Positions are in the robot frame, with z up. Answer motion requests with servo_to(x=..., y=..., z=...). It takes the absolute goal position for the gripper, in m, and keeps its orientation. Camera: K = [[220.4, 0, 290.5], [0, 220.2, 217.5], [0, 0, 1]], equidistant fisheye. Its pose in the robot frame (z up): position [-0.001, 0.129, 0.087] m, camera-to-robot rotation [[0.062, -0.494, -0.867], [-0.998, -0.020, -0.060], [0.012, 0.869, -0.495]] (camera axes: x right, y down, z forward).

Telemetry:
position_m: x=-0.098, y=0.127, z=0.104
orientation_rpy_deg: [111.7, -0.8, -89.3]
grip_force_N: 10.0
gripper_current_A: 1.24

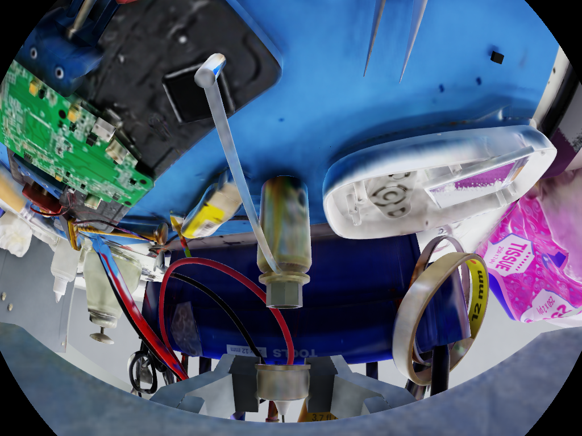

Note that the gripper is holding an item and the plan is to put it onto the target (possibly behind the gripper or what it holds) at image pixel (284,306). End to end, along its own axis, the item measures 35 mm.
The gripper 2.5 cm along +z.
servo_to(x=-0.098, y=0.127, z=0.129)
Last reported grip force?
10.0 N
